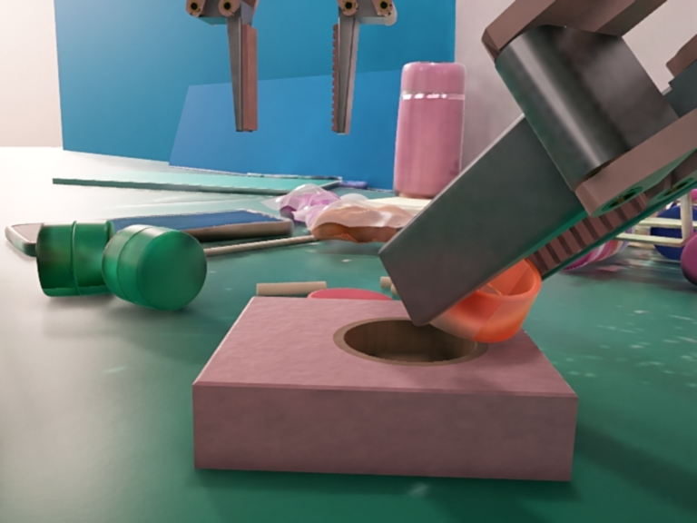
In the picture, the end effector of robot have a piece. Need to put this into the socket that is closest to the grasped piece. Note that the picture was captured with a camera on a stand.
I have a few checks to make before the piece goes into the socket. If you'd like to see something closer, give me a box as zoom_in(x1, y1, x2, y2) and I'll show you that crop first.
zoom_in(240, 153, 610, 523)
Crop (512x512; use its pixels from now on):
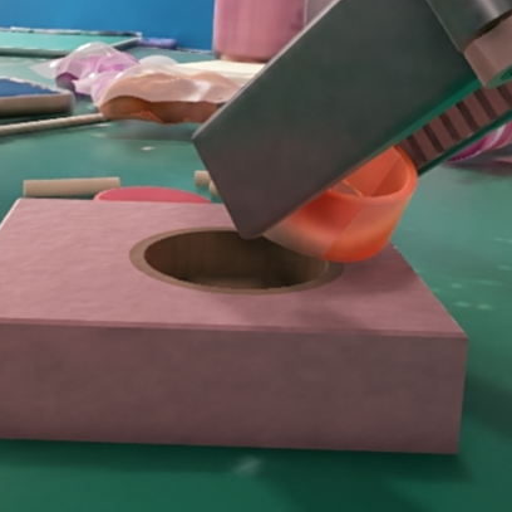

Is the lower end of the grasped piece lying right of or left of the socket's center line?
Right

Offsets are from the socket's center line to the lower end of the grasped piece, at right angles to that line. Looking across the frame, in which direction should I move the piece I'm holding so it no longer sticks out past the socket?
To the left.

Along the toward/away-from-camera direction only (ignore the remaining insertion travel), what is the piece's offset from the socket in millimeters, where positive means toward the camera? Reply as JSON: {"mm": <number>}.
{"mm": -8.1}

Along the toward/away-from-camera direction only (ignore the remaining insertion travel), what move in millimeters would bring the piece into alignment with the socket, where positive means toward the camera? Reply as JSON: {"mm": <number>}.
{"mm": 8.1}

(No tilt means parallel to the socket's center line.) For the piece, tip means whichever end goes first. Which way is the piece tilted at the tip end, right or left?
Left

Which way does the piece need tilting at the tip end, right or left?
Right

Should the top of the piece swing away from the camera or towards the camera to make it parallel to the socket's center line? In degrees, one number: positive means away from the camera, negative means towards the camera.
15

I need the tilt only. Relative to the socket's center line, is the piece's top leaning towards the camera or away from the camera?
Towards

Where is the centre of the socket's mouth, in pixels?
(234, 256)

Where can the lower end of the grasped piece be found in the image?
(303, 212)

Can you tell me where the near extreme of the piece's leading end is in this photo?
(298, 256)

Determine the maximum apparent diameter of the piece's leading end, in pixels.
174 px

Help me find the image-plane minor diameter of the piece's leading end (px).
79 px

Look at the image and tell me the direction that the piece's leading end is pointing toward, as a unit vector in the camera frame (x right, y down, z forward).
[-0.25, 0.85, 0.45]

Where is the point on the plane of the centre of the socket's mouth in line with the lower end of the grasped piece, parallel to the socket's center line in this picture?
(301, 248)

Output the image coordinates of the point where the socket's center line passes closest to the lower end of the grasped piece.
(236, 219)
